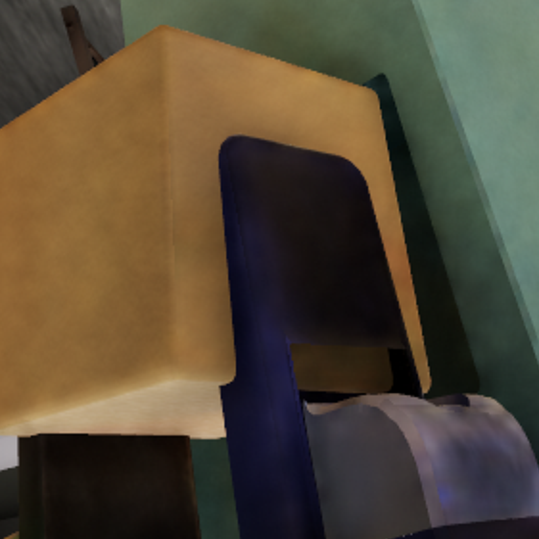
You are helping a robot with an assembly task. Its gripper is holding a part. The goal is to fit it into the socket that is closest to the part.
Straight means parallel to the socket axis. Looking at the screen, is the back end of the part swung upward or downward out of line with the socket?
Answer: upward

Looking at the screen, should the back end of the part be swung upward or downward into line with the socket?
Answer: downward

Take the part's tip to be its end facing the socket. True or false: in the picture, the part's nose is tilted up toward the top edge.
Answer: False

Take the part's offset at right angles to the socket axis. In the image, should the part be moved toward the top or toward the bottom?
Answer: Bottom

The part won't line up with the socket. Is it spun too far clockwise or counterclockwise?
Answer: It's spun 5° too far clockwise.

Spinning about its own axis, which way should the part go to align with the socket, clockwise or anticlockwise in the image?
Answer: It should go anticlockwise.

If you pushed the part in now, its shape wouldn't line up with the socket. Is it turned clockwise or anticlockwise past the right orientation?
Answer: It's turned clockwise past it.

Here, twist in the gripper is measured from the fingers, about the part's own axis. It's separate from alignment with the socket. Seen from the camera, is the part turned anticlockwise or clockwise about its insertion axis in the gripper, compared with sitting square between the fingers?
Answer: Clockwise
